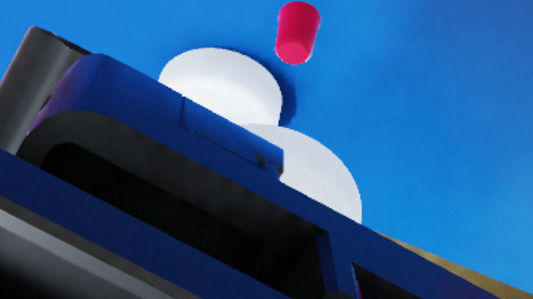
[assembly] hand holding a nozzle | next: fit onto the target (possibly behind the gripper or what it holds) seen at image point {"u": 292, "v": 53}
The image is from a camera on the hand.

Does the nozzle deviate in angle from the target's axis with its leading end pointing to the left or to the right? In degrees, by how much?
0°
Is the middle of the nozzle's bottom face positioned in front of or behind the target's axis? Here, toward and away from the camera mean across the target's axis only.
In front
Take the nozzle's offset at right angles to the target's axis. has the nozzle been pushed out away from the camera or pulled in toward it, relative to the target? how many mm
pulled in toward the camera, 2.2 mm
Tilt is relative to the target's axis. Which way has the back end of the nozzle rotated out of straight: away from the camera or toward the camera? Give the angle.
Toward the camera, 14°
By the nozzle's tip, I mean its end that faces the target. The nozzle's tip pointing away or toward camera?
away
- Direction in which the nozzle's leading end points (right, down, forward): [0.15, -0.51, 0.85]
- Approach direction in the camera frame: [0.18, -0.69, 0.70]
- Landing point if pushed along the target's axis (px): (293, 44)
